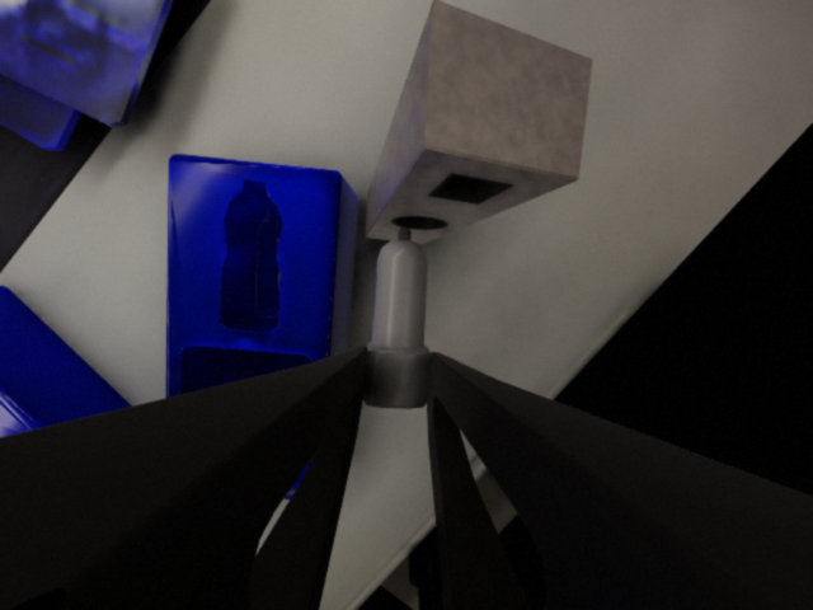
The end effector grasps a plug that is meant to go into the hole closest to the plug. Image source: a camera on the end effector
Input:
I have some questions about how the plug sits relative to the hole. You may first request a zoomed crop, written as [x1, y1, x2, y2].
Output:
[260, 150, 550, 440]
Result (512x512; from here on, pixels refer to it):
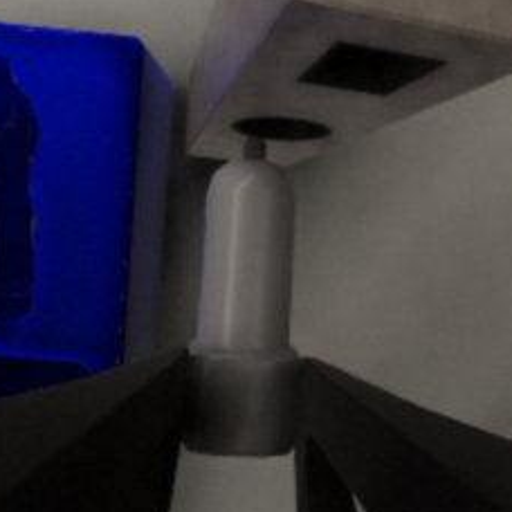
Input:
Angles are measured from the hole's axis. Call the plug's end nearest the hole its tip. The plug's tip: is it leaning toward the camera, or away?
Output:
away
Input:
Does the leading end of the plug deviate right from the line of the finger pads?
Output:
No
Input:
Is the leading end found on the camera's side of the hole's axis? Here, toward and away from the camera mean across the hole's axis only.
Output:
Yes
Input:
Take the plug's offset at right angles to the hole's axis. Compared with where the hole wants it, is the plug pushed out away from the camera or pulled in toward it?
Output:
Pulled in
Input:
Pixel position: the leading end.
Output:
[255, 136]
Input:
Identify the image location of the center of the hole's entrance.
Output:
[281, 130]
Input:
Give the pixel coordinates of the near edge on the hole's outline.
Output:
[283, 118]
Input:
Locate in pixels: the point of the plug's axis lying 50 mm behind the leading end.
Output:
[240, 382]
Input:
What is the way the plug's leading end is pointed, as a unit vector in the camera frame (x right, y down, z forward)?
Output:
[0.06, -1.00, 0.02]
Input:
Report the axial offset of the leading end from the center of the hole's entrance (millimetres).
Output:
3.4 mm
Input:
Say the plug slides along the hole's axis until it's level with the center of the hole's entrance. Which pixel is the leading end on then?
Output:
[256, 119]
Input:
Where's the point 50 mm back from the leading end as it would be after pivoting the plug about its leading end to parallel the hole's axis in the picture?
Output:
[240, 375]
